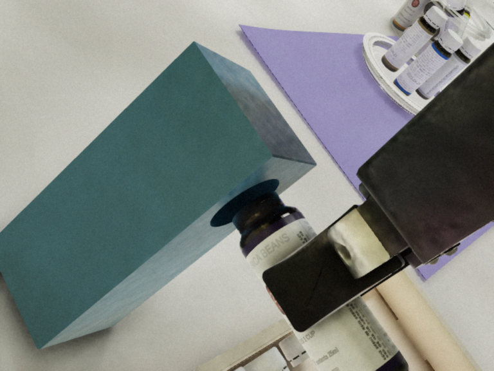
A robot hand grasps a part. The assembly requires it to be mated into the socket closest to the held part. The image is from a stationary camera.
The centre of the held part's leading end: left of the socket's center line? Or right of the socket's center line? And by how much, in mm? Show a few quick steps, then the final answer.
Leading end at (254, 207), socket at (245, 203)
Gap along the axis ≈ 3.0 mm
Pushed straight in, it lands at (249, 200)
Its miss has a component of 5.7 px right
Scale that way ≈ 2.9 px/mm
Offset = 5.7 / 2.9 = 2.0 mm
Answer: right, 2.0 mm

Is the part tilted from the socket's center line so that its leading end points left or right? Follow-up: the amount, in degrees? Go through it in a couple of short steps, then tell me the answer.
Leading end at (254, 207)
50 mm back along its center line: (340, 334)
If it were straight, that would be at (338, 335)
The difference has a component of 2.4 px right
At about 3.16 px/mm, that's 2.4 / 3.16 = 0.8 mm
Its tail end leans asin(0.8 / 50) = 1° that way, so its leading end points left
Answer: left, 1°

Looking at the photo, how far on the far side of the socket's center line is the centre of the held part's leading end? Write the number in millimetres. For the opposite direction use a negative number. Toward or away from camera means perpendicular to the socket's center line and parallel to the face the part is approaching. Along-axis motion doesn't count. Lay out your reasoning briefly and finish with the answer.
Leading end at (254, 207), socket at (245, 203)
Gap along the axis ≈ 3.0 mm
Pushed straight in, it lands at (249, 200)
Its miss has a component of 0.1 px towards the camera
Scale that way ≈ 0.74 px/mm
Offset = 0.1 / 0.74 = 0.1 mm
Answer: -0.1
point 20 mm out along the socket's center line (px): (276, 252)
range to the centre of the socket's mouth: 18.3 cm
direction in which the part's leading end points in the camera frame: [-0.54, -0.79, 0.29]
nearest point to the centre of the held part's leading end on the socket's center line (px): (249, 210)
